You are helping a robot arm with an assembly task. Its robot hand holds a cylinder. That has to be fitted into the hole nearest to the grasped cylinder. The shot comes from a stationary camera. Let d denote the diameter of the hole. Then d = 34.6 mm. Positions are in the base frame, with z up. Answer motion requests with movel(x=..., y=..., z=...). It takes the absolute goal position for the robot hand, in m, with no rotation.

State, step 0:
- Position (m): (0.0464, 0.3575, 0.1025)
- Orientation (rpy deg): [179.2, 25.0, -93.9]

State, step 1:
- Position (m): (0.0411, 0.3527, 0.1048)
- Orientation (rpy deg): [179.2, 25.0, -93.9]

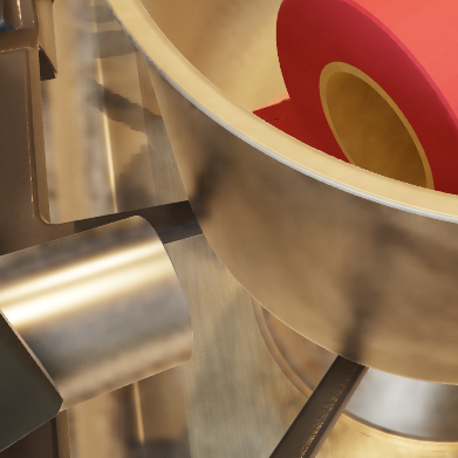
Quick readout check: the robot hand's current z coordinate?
0.1048 m
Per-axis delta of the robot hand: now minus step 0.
(-0.0053, -0.0048, 0.0023)
